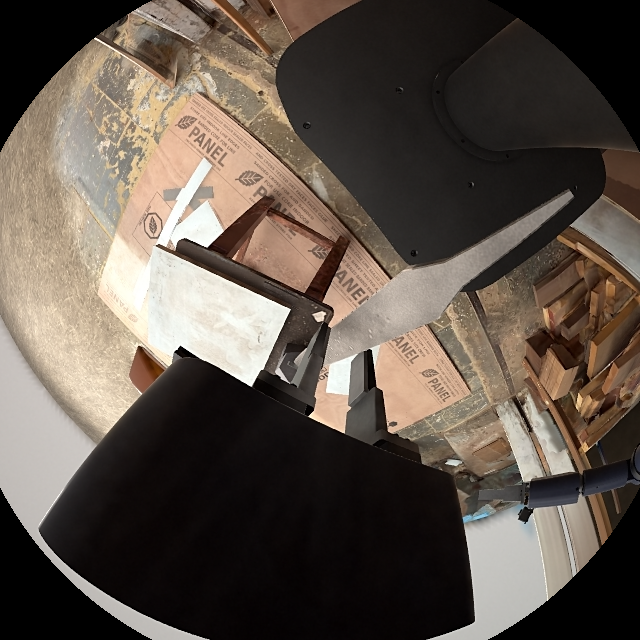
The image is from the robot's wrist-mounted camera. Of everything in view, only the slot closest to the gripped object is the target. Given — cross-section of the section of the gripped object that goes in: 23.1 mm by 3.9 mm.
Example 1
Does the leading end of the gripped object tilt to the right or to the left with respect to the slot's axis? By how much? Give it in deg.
0 degrees
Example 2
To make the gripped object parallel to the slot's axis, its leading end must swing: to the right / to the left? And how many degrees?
0 degrees
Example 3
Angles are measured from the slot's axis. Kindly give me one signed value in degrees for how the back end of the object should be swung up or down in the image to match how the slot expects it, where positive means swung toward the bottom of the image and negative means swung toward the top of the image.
-2°
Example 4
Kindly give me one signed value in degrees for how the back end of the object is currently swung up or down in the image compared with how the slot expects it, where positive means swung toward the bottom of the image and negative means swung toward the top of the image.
+2°
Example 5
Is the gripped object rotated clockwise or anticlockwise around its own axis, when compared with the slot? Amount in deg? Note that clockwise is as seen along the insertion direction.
clockwise, 25 degrees
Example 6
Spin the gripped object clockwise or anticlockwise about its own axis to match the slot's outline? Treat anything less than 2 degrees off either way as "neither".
anticlockwise
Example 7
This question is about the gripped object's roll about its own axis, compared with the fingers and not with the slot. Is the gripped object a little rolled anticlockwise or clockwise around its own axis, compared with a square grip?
clockwise
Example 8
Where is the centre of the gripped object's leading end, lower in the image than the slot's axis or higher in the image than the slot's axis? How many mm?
lower, 0.6 mm
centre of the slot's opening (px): [296, 367]
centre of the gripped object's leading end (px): [298, 366]
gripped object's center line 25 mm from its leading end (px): [302, 364]
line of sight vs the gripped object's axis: 14 degrees
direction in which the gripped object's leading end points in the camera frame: [-0.29, 0.30, 0.91]
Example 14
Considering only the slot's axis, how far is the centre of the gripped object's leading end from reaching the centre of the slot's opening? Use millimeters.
Unclear from nearly end-on: probably 3 to 40 mm. A look from the side would help.
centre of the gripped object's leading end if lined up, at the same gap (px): [298, 366]
